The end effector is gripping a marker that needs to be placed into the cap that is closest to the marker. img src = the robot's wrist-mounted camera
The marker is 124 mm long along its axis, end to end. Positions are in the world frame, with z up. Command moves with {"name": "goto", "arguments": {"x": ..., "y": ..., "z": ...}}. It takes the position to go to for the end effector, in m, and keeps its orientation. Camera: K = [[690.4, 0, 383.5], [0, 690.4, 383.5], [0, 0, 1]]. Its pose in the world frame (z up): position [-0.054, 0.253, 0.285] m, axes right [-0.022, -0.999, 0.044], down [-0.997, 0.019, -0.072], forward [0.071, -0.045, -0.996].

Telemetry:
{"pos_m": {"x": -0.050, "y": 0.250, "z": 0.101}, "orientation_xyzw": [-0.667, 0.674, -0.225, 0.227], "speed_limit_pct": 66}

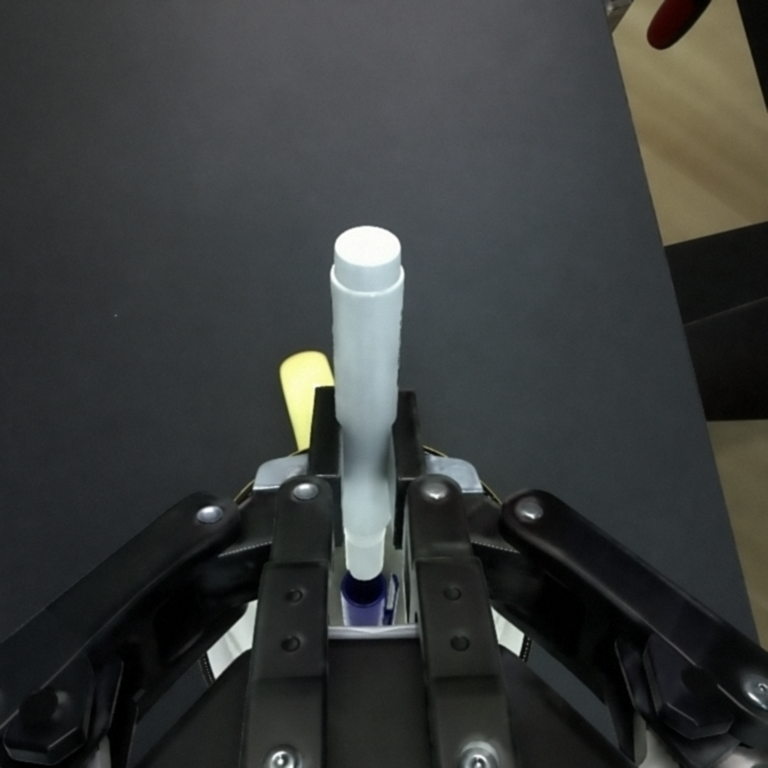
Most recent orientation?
[-0.667, 0.674, -0.225, 0.227]
